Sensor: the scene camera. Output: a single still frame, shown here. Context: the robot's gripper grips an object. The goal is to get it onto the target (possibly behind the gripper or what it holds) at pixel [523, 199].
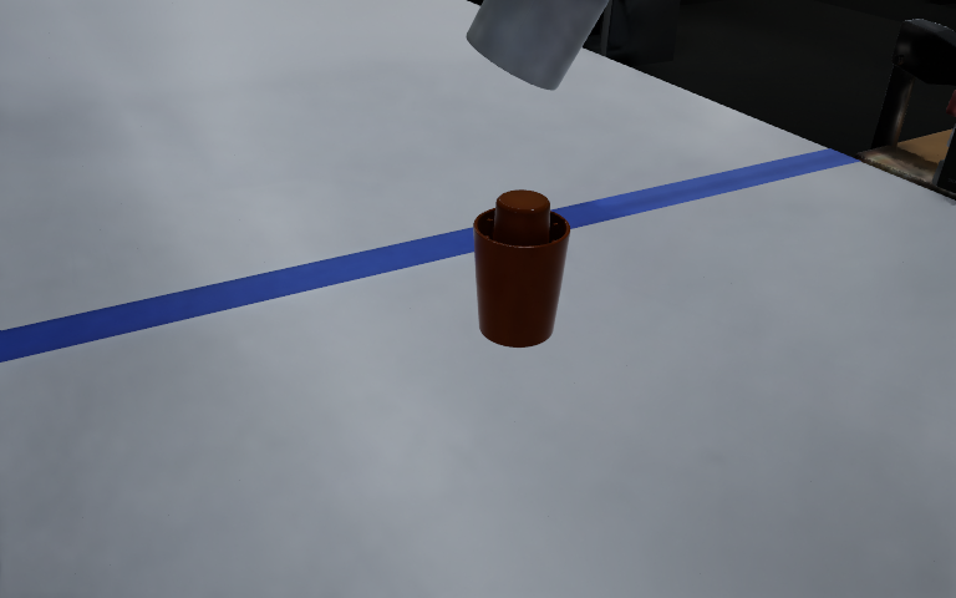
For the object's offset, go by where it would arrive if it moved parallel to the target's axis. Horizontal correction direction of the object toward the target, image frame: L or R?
R
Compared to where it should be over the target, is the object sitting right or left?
left
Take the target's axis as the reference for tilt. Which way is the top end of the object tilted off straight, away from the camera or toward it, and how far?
Away from the camera, 3 degrees
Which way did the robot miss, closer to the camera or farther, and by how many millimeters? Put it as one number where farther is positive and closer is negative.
-1 mm
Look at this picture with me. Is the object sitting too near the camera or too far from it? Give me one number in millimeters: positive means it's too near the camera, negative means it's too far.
+1 mm
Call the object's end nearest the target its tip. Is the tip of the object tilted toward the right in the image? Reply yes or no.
no
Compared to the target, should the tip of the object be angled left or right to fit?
Right.
